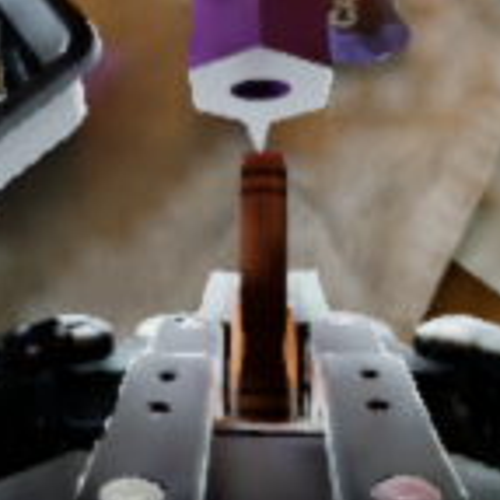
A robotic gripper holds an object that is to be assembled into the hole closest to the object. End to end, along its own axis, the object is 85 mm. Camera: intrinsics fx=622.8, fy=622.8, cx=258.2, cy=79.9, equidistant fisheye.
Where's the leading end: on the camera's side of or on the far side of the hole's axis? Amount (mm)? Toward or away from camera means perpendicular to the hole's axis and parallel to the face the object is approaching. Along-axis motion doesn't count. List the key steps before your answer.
Leading end at x=263, y=155, hole at x=260, y=90
Gap along the axis ≈ 18.9 mm
Pushed straight in, it lands at x=261, y=94
Its miss has a component of 4.8 px away from the camera
Scale that way ≈ 1.77 px/mm
Offset = 4.8 / 1.77 = 2.7 mm
Final answer: 2.7 mm to the far side
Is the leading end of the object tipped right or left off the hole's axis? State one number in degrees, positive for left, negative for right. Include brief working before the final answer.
Leading end at x=263, y=155
50 mm back along its center line: x=263, y=342
If it were straight, that would be at x=267, y=341
The difference has a component of 4.0 px left
At about 4.09 px/mm, that's 4.0 / 4.09 = 1.0 mm
Its rear end leans asin(1.0 / 50) = 1° that way, so its leading end points right
Final answer: -1
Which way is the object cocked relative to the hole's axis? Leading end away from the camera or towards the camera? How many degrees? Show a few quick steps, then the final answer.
If it were straight, the object would be seen about 66° from end-on
It's seen about 70° from end-on
Its rear end leans 70 - 66 = 4° away from the camera, so its leading end points towards the camera
Final answer: 4 deg towards
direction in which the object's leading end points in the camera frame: [0.00, -0.89, 0.46]
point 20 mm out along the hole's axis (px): x=262, y=155
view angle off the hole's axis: 60 deg
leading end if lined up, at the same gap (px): x=262, y=151
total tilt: 4 deg
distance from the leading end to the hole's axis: 2.7 mm
